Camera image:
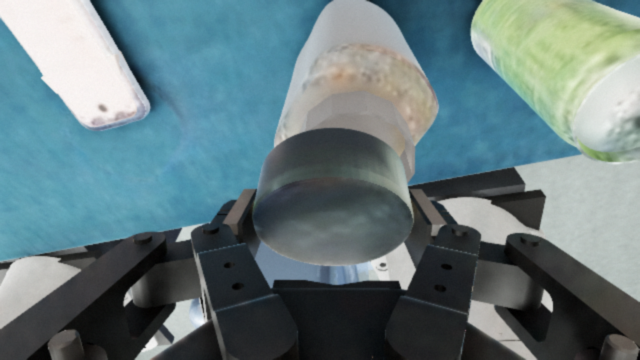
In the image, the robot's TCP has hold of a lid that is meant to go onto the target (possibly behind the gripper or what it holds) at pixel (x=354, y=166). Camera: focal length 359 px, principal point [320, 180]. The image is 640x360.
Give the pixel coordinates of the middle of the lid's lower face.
[332, 181]
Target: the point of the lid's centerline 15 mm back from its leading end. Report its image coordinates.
[332, 210]
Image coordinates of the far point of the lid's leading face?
[335, 222]
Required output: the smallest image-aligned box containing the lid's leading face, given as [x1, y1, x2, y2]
[261, 127, 404, 221]
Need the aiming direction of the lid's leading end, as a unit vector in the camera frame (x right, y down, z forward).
[0.02, -0.76, 0.65]
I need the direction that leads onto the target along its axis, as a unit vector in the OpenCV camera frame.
[0.03, -0.60, 0.80]
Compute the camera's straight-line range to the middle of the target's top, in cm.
16.3 cm
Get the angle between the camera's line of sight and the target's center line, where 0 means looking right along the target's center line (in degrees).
35
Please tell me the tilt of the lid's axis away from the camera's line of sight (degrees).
49
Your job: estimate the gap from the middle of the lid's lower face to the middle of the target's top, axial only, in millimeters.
11.8
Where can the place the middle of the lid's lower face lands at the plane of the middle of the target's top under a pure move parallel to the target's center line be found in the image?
[332, 165]
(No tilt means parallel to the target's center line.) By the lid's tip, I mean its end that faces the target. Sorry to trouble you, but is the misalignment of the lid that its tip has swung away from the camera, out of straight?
No
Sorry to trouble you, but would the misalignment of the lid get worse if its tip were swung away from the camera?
No
